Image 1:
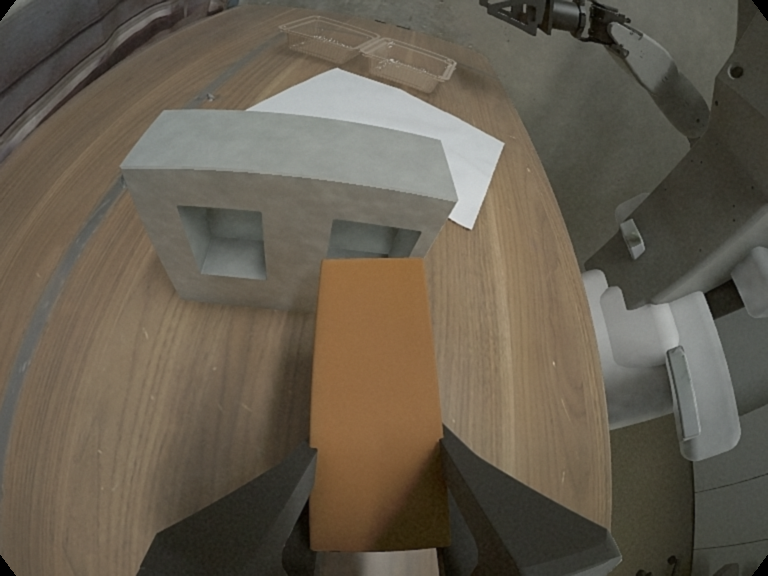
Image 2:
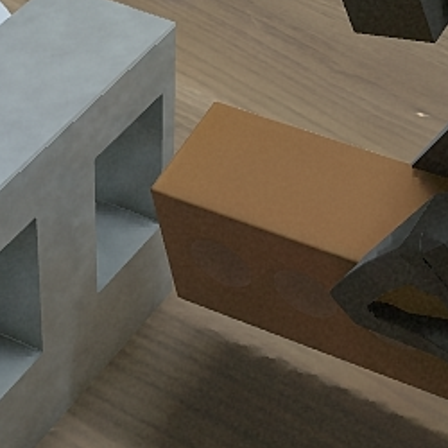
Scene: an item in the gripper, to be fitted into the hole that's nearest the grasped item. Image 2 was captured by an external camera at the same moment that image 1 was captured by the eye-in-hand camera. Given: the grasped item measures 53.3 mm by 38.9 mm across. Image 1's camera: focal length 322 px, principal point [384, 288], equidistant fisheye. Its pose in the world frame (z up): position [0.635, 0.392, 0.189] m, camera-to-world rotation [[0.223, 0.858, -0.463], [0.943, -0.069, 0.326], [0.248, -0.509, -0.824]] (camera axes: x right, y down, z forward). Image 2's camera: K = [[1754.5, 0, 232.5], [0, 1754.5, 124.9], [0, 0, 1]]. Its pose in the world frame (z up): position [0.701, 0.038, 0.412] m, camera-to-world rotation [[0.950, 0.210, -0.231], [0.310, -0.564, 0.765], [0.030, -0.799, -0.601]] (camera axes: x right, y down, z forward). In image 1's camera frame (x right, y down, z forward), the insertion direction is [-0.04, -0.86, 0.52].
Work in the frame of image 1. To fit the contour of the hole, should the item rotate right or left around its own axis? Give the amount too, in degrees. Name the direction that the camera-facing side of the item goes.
14° right
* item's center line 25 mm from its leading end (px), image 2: [265, 224]
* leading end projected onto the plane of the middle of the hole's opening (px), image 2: [132, 176]
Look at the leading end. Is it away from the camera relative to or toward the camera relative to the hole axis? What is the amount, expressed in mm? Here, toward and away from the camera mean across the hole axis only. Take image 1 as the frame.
5.2 mm toward
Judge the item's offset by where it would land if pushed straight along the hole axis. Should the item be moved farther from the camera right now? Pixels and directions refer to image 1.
Yes
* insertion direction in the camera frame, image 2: [-0.87, -0.31, 0.37]
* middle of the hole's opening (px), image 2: [129, 193]
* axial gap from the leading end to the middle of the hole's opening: 22.2 mm
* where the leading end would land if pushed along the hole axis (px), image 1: [372, 254]
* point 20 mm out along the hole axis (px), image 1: [366, 296]
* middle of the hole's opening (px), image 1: [366, 261]
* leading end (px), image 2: [194, 199]
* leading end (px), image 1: [373, 294]
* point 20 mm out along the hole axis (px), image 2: [184, 214]
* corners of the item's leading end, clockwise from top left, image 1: [321, 257], [423, 255], [411, 321], [336, 323]
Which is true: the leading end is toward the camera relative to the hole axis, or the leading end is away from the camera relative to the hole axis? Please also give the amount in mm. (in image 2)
2.7 mm toward
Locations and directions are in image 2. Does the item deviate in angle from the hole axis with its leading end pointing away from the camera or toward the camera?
away
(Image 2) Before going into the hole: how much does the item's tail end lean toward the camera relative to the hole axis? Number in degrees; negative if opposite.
3
